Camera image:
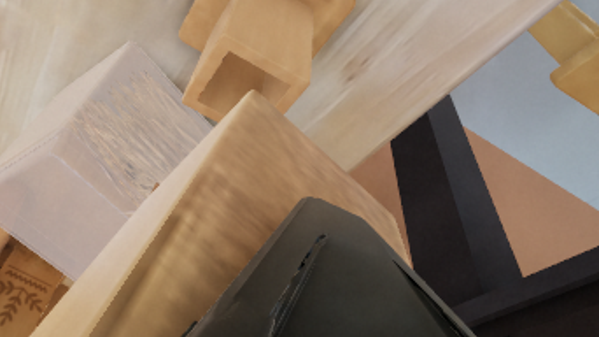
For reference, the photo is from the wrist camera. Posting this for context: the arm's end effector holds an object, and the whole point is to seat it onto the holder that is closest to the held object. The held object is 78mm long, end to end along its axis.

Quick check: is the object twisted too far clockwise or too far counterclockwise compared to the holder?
clockwise
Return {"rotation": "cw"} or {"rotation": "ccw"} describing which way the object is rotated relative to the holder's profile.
{"rotation": "cw"}
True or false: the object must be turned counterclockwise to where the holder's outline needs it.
True
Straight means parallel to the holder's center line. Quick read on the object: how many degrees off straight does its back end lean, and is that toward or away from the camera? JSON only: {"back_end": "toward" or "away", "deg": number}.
{"back_end": "toward", "deg": 22}
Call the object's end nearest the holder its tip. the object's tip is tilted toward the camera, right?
no
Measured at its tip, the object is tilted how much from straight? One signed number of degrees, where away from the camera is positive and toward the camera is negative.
+22°
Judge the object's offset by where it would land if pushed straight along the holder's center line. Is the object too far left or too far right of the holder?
right
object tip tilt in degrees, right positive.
5
